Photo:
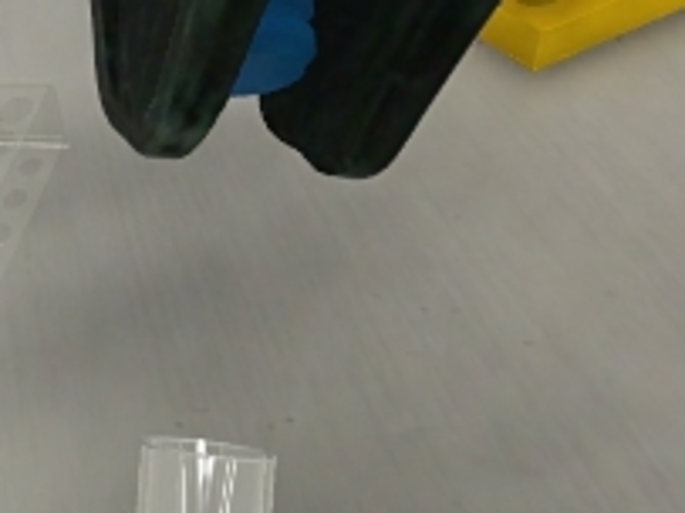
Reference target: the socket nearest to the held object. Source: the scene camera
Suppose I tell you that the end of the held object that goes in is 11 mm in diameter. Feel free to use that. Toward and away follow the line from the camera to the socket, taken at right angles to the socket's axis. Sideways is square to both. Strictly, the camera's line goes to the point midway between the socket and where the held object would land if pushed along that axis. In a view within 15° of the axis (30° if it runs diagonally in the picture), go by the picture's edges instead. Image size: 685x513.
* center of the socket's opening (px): [207, 447]
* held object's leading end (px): [250, 75]
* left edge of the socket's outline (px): [144, 439]
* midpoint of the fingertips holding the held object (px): [193, 106]
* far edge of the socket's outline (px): [207, 440]
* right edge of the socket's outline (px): [272, 455]
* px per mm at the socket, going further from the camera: 1.2
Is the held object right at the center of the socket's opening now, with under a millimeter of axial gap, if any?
no
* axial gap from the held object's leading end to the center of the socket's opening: 35.2 mm
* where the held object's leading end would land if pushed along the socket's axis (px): [222, 452]
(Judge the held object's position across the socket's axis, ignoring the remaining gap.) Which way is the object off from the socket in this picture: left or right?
right
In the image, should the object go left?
Yes
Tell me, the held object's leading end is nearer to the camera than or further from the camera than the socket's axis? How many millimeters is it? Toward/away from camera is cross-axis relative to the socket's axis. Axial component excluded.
Can't tell exactly from this view: somewhere between 11.0 mm nearer and 1.0 mm further. A closer look or another angle would help.
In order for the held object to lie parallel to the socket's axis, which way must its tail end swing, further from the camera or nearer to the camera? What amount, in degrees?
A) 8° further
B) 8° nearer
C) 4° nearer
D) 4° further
B
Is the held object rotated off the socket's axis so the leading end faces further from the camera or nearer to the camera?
nearer
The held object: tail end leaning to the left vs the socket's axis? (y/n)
yes
